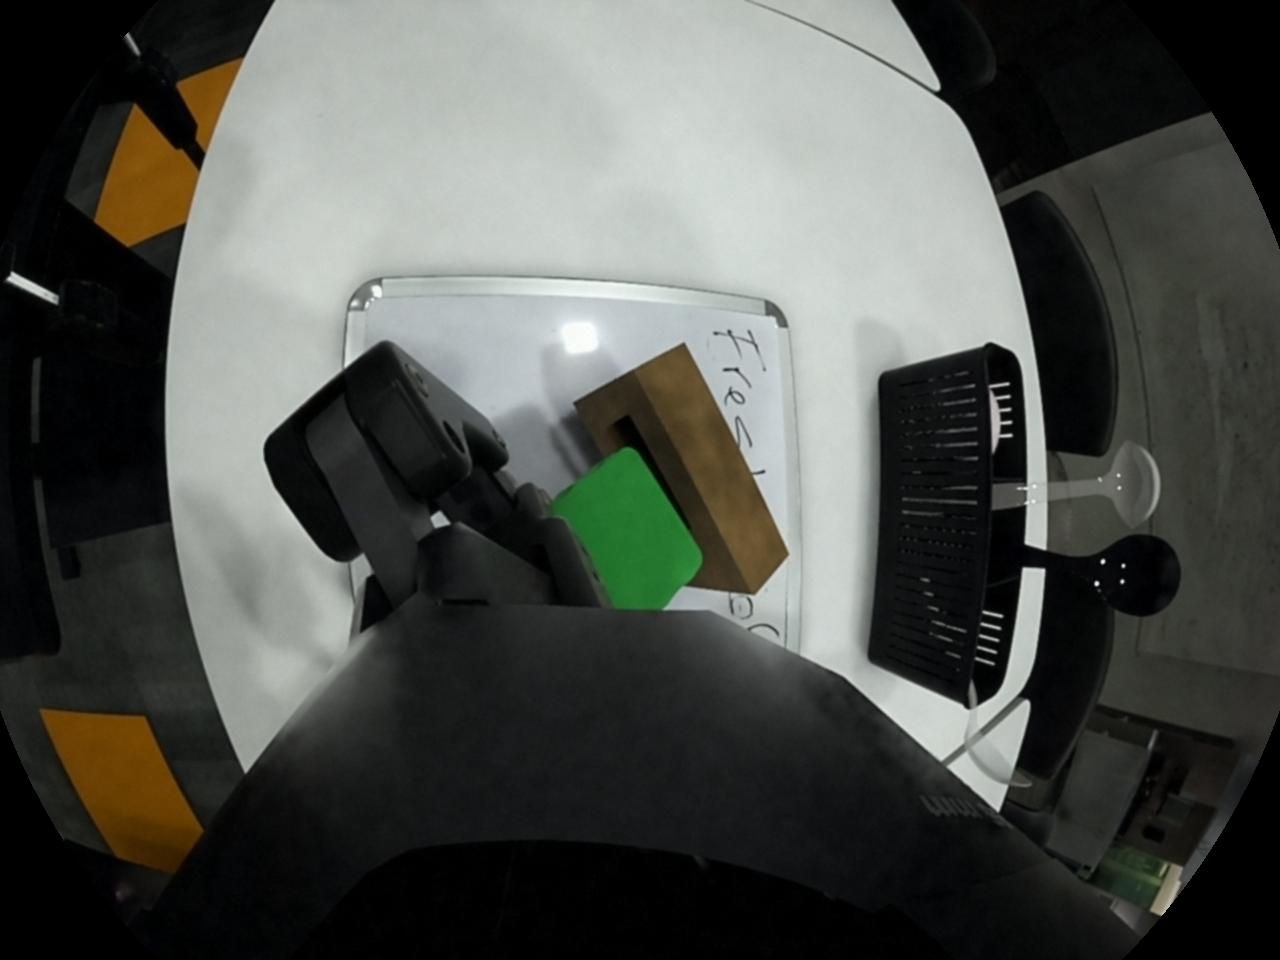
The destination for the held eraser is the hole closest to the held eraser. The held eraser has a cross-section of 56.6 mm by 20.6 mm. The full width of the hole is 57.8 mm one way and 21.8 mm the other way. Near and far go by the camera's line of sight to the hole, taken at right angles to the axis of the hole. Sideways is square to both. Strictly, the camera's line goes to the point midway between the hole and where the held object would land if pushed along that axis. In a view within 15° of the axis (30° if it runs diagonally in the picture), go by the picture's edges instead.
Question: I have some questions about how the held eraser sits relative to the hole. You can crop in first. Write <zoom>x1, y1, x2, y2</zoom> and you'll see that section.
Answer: <zoom>570, 350, 860, 640</zoom>
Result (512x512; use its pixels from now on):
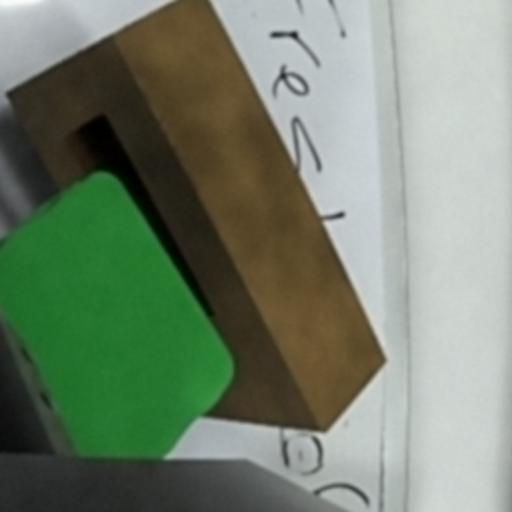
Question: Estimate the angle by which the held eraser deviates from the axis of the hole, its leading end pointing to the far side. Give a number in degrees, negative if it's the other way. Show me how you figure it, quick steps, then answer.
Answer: Leading end at [151, 276]
30 mm back along its center line: [61, 357]
If it were straight, that would be at [54, 355]
The difference has a component of 3.8 px to the near side
At about 1.78 px/mm, that's 3.8 / 1.78 = 2.1 mm
Its rear end leans asin(2.1 / 30) = 4° that way, so its leading end points to the far side
Answer: 4
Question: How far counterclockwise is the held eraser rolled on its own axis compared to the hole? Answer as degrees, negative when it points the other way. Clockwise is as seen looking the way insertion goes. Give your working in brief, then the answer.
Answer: Across its leading end, its midline runs from [90, 180] to [209, 366]
Matched to the hole, that would run from [95, 179] to [204, 366]
So it's rolled about 4° counterclockwise
Answer: 4
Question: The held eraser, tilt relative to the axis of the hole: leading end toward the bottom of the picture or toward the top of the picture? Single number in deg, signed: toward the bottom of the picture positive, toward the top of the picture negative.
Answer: -2
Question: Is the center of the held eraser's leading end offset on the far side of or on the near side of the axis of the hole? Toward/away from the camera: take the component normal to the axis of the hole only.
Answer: near side
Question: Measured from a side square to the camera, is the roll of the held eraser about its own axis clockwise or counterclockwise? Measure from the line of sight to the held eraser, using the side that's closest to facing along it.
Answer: clockwise
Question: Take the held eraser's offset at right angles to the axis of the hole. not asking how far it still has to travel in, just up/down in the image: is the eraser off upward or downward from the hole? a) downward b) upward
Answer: a
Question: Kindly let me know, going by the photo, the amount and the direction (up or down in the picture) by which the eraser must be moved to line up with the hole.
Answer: Up, 12.2 mm
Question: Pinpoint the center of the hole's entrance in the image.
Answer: [137, 222]
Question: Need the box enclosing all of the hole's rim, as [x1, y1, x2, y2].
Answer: [60, 113, 216, 317]
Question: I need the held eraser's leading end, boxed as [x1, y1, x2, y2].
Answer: [66, 169, 239, 369]
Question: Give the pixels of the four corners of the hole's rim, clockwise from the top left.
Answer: [60, 131], [105, 113], [216, 316], [165, 317]
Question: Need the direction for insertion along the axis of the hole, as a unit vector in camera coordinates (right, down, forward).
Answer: [0.69, -0.52, 0.51]
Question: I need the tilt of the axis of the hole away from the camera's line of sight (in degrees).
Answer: 58
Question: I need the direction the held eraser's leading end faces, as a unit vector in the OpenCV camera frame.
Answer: [0.63, -0.52, 0.57]
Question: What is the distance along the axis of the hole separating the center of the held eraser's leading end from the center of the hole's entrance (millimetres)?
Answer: 15.8
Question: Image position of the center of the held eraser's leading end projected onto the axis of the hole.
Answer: [92, 256]
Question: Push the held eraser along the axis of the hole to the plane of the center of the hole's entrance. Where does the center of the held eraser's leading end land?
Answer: [197, 239]
